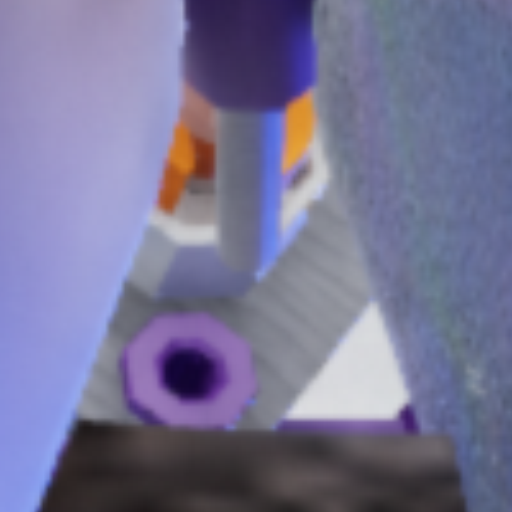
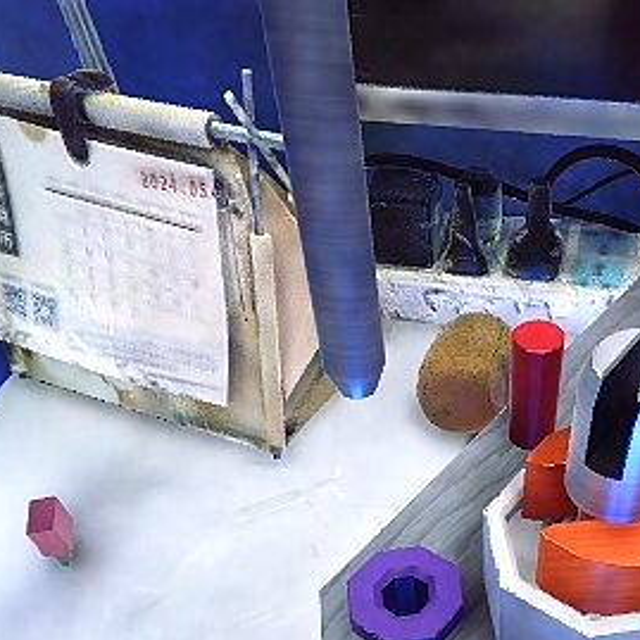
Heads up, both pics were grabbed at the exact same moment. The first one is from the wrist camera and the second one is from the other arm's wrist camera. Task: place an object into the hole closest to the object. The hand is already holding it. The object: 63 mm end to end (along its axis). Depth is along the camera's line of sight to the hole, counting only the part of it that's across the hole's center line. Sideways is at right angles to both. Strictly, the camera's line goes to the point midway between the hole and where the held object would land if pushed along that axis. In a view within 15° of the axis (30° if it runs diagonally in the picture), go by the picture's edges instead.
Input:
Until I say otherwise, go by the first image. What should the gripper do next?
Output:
Tilt the object's upper end 12 degrees right and 7 degrees away from the camera, pivoting on its leading end. Shift the object 1 mm right and 2 mm away from the camera. Then slide it straight in.
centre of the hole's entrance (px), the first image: (192, 370)
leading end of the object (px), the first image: (247, 259)
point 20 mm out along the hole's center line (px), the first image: (227, 311)
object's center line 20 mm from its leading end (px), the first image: (249, 172)
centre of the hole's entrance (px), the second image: (404, 591)
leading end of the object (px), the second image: (358, 393)
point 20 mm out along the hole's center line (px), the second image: (389, 506)
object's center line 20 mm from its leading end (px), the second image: (329, 191)
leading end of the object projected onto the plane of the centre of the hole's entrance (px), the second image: (395, 582)
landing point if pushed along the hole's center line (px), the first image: (178, 379)
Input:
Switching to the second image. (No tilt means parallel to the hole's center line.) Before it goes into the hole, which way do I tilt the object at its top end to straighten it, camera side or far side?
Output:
Camera side
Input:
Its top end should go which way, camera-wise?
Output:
Toward the camera.
